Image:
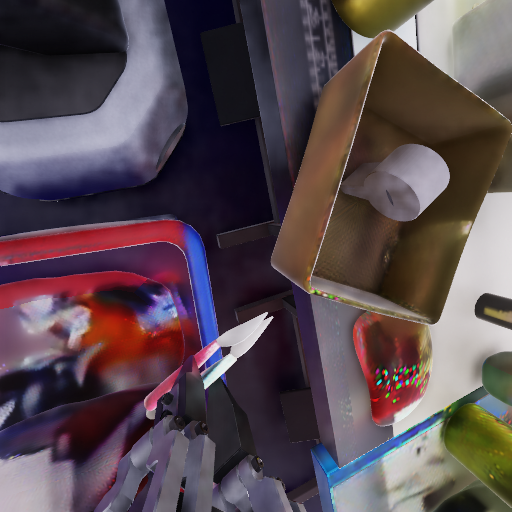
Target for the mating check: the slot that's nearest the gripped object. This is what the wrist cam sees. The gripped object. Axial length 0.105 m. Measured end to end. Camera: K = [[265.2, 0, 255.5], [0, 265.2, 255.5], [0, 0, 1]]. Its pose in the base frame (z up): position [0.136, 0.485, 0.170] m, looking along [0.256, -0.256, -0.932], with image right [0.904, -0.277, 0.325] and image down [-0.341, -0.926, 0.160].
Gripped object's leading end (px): [270, 314]
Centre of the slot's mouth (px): [389, 197]
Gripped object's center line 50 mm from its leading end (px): [210, 364]
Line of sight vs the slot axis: 55°
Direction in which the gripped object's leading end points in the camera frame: [0.74, -0.66, -0.13]
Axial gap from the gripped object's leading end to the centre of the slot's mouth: 106.5 mm
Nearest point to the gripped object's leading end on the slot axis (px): [271, 314]
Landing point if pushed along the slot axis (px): [386, 200]
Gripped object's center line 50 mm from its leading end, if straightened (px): [208, 375]
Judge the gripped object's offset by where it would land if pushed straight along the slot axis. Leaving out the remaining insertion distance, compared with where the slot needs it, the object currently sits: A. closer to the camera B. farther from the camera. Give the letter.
B
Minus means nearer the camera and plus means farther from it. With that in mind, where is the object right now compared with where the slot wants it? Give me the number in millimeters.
+4.6 mm
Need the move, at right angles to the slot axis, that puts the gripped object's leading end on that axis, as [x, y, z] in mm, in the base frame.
[-0.8, 1.9, 4.2]
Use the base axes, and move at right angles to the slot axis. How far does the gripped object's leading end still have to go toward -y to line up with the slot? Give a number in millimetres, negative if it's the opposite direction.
-1.9
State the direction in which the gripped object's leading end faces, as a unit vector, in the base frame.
[0.86, 0.43, 0.25]
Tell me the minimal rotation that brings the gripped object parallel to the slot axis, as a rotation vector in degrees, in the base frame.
[-6, 14, -4]
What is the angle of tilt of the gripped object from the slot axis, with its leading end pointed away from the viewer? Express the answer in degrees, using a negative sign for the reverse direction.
-15
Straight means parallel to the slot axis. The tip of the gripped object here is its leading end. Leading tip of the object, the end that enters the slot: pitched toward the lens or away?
Toward the lens
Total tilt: 15°
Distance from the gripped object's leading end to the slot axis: 4.7 mm
